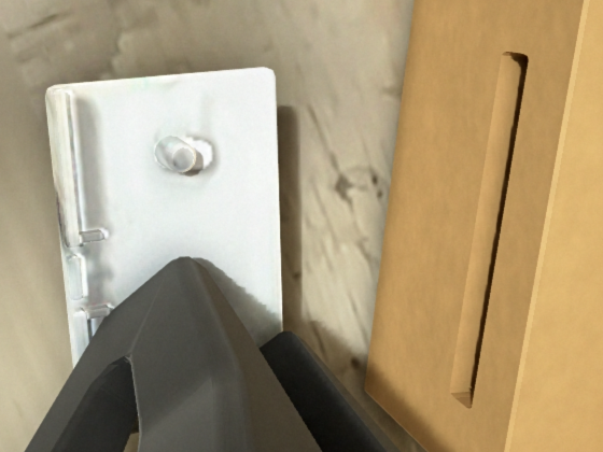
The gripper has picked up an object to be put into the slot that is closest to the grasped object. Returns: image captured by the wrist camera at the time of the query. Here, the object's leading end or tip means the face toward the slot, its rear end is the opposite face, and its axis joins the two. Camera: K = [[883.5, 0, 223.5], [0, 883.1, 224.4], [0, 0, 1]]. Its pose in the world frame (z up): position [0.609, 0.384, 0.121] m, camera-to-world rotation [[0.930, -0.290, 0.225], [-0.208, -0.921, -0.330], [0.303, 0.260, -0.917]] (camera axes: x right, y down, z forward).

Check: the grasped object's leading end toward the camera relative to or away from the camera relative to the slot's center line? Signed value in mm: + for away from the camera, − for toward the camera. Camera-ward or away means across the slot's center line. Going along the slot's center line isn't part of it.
+4.2
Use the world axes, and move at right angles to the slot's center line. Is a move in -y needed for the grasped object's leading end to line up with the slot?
no
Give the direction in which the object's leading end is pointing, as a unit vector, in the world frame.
[0.98, -0.17, -0.06]
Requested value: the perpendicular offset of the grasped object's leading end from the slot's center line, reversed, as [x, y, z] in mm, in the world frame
[0.5, 1.5, 4.0]
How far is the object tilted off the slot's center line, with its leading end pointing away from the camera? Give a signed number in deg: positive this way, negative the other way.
+1
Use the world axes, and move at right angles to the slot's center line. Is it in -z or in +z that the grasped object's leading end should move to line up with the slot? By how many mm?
+z, 4.0 mm
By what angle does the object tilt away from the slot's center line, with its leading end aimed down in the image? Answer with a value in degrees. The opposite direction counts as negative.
-8
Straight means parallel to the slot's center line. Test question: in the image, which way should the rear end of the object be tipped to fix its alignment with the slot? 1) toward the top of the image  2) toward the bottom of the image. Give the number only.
1
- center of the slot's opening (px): (486, 236)
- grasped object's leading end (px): (278, 242)
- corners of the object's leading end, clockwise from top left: (270, 71), (276, 73), (285, 397), (279, 391)
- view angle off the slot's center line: 55°
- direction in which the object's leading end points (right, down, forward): [0.93, -0.14, 0.33]
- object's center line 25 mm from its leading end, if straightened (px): (77, 244)
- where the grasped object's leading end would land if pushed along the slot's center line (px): (467, 239)
